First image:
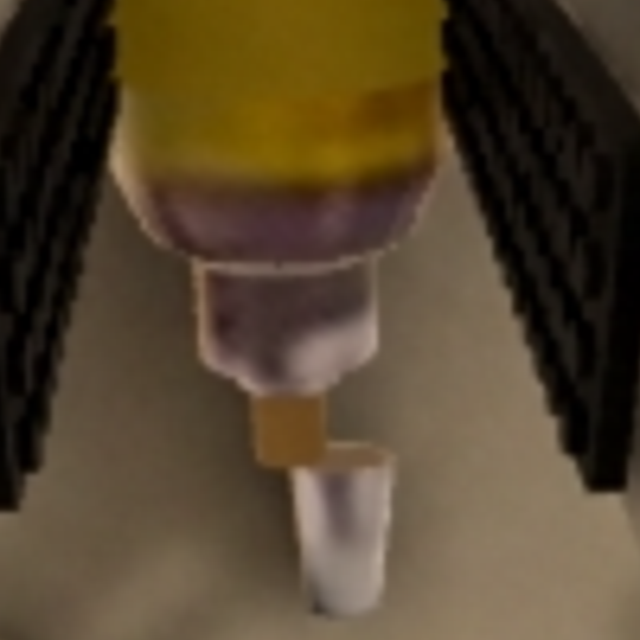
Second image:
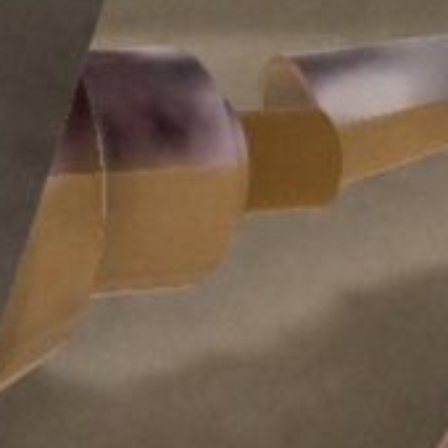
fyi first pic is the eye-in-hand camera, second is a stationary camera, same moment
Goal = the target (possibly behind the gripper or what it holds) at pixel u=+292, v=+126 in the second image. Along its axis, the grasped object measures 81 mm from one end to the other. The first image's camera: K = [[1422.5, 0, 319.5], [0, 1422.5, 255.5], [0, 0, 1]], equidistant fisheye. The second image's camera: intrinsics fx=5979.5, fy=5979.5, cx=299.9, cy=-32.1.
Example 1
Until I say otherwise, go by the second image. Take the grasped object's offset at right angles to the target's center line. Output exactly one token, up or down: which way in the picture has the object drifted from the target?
down
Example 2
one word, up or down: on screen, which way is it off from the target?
down
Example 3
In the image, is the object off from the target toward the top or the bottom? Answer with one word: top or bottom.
bottom
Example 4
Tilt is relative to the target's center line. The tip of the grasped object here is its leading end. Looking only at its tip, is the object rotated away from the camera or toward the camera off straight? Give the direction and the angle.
Away from the camera, 6°
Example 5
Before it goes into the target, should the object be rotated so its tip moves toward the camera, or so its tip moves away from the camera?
It should be rotated so its tip moves toward the camera.
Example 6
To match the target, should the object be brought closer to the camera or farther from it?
Farther
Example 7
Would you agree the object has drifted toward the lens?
Yes
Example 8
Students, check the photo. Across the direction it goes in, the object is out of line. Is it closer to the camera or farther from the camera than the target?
Closer
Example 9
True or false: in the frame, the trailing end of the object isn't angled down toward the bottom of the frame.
True
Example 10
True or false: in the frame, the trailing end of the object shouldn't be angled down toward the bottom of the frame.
False
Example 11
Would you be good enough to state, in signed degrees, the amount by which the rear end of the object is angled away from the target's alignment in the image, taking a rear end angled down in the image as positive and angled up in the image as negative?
-8°
